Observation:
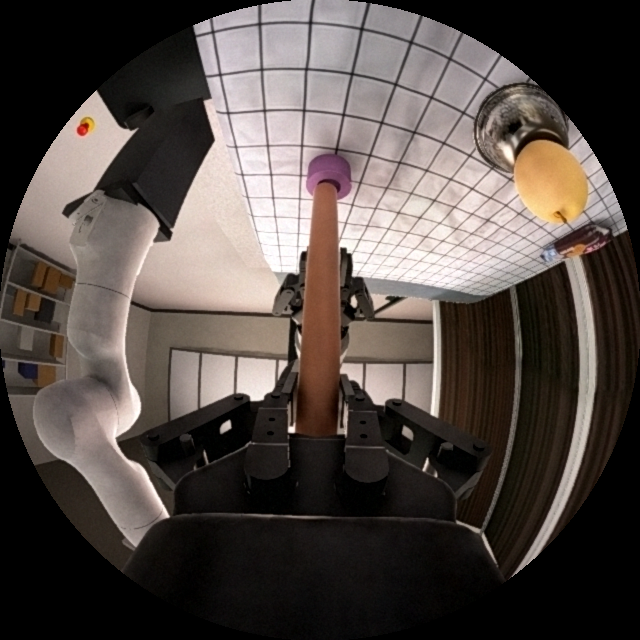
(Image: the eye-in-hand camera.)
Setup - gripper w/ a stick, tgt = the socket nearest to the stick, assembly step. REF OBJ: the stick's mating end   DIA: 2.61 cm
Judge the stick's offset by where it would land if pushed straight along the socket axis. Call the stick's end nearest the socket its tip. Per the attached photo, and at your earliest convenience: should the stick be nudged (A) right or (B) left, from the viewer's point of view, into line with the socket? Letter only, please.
A
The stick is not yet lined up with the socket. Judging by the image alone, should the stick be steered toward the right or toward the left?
Toward the right
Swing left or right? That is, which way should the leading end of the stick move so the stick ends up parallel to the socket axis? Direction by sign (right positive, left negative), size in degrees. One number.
0
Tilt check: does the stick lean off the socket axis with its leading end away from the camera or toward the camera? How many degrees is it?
away, 13 degrees
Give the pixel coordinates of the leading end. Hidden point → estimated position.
(325, 191)
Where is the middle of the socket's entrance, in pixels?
(328, 187)
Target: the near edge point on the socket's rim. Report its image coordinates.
(329, 178)
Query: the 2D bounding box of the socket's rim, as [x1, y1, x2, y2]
[316, 178, 340, 195]
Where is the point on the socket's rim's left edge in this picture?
(316, 186)
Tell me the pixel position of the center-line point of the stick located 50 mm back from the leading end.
(324, 218)
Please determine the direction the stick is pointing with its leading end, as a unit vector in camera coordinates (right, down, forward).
[0.04, -0.91, 0.41]
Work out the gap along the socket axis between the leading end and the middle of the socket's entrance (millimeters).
9.6 mm
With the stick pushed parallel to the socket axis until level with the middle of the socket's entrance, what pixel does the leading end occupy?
(325, 185)
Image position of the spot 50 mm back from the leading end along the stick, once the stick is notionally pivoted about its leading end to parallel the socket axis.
(323, 226)
